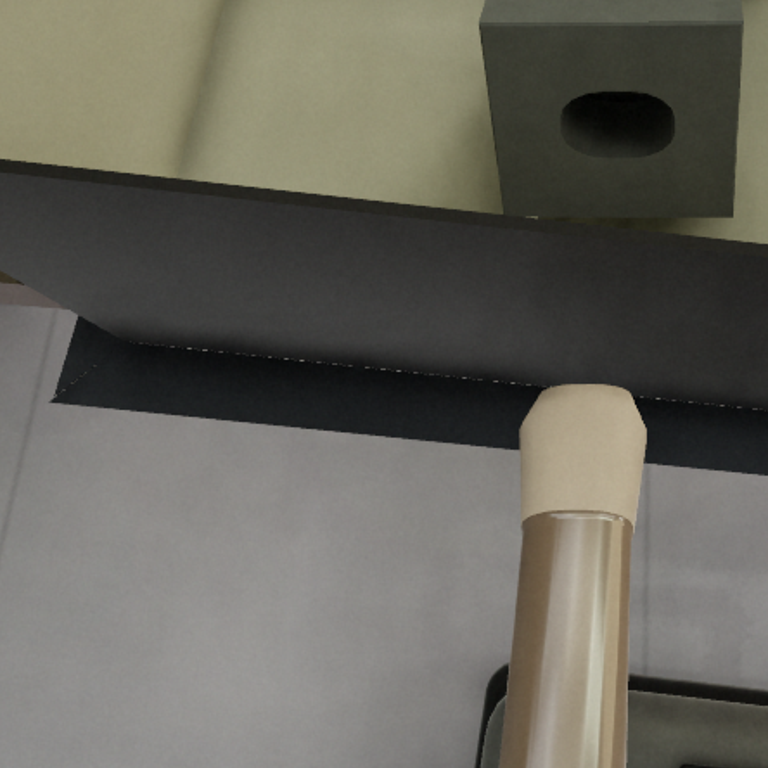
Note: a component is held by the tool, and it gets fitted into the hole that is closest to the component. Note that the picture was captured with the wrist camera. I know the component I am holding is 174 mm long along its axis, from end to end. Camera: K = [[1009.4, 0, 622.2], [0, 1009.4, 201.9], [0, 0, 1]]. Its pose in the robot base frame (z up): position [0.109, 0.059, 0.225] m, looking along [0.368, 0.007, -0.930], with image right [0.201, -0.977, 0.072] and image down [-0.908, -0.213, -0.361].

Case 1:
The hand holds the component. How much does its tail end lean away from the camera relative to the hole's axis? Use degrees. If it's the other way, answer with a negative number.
-1
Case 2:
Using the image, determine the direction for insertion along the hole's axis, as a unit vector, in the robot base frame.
[0.86, 0.10, -0.50]
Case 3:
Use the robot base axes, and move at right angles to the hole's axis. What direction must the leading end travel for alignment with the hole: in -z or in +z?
-z
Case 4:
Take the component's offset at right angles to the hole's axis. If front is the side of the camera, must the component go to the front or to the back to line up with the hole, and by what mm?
To the back, 6.4 mm.
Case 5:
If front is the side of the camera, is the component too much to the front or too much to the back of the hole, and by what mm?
Too much to the front, 6.4 mm.
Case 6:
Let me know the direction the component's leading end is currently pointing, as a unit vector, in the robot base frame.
[0.85, 0.12, -0.51]
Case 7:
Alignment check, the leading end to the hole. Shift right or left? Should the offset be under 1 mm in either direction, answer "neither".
right
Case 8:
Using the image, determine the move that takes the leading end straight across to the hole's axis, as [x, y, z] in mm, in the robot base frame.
[-2.9, -2.3, -5.5]
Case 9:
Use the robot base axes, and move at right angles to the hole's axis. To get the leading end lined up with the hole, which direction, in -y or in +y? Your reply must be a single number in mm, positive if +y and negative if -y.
-2.3
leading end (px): (585, 398)
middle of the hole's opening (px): (617, 125)
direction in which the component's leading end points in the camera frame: [0.02, -0.62, 0.79]
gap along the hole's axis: 72.6 mm
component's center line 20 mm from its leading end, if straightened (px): (574, 532)
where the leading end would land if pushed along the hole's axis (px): (610, 96)
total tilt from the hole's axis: 1°
